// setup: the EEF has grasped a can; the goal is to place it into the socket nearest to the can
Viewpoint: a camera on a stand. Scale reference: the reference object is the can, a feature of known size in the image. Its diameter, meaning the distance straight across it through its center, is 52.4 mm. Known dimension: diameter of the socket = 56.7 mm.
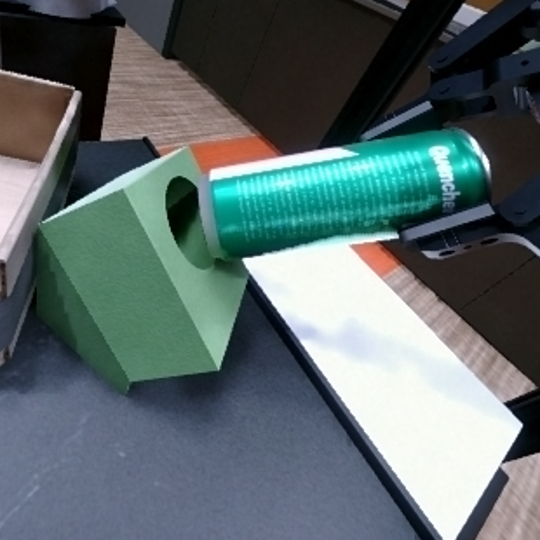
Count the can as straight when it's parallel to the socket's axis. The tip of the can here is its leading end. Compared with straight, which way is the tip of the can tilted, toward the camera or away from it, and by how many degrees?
Toward the camera, 17°
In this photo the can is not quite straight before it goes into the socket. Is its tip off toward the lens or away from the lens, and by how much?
Toward the lens, 17°
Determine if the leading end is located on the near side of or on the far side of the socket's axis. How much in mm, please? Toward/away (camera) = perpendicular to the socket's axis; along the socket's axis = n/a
Unclear from this view: somewhere between 2.0 mm to the near side and 8.0 mm to the far side. A closer look or another angle would help.
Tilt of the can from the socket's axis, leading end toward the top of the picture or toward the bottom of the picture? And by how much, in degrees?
10° up
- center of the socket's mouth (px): (193, 221)
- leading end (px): (206, 216)
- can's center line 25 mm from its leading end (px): (249, 209)
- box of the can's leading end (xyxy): [197, 176, 214, 257]
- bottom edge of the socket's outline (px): (209, 268)
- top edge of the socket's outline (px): (178, 176)
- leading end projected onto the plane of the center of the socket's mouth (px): (193, 221)
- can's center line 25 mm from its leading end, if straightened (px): (245, 203)
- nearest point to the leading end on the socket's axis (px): (206, 217)
